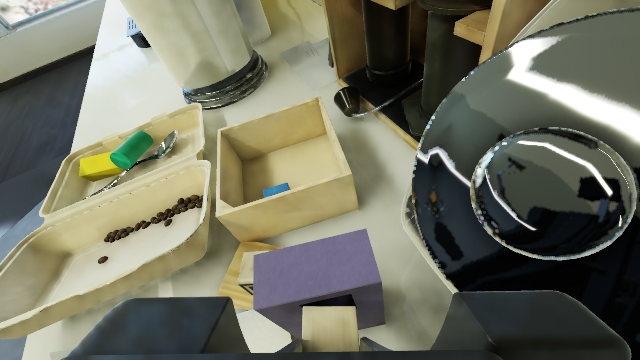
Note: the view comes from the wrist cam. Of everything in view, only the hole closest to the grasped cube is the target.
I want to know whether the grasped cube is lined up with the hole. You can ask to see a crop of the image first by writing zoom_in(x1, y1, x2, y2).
zoom_in(270, 250, 380, 360)
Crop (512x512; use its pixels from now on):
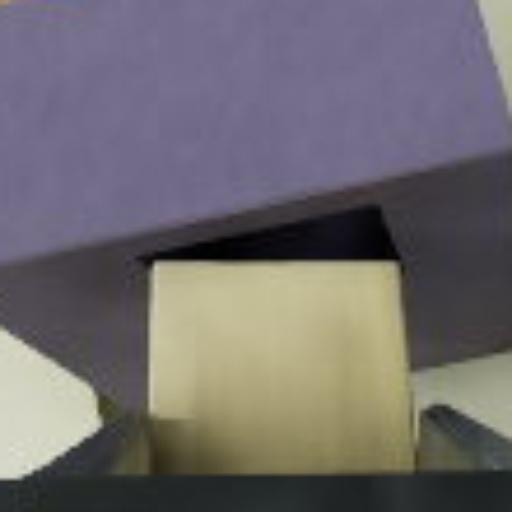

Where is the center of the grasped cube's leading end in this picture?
(273, 304)

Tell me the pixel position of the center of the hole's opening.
(279, 264)

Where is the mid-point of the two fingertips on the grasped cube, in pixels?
(275, 442)

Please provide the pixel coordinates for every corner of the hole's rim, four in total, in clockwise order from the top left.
(135, 256), (378, 202), (405, 271), (195, 317)

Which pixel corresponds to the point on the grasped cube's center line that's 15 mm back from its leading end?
(277, 439)

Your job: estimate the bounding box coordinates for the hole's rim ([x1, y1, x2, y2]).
[135, 202, 405, 317]

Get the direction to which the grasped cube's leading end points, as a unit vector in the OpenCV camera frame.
[0.00, -0.72, 0.69]

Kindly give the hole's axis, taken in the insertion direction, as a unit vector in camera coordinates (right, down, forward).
[-0.15, -0.75, 0.64]

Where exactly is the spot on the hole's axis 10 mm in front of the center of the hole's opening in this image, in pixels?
(293, 348)

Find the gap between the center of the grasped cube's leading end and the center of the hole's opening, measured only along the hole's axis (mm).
5.0 mm

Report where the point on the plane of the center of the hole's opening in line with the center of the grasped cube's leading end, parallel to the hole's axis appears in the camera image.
(267, 262)

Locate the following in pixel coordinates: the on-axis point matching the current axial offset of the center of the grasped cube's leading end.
(286, 306)

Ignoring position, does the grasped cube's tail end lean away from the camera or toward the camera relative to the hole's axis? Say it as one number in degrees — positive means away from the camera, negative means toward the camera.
-4

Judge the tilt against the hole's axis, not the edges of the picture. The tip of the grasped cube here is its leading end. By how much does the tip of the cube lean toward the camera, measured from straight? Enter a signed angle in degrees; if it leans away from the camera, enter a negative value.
-4°

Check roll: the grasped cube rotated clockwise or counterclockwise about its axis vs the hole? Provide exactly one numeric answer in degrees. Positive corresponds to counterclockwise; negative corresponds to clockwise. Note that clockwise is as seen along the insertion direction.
-12

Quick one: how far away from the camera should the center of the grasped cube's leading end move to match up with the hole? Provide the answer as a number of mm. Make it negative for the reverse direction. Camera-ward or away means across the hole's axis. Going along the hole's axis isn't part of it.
1.8

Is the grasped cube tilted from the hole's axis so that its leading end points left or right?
Right

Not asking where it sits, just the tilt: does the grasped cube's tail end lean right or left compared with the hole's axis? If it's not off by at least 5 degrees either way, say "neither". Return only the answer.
Left

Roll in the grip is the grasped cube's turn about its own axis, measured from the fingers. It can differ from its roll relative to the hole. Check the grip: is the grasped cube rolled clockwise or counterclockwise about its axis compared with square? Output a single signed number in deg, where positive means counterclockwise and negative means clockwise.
-1
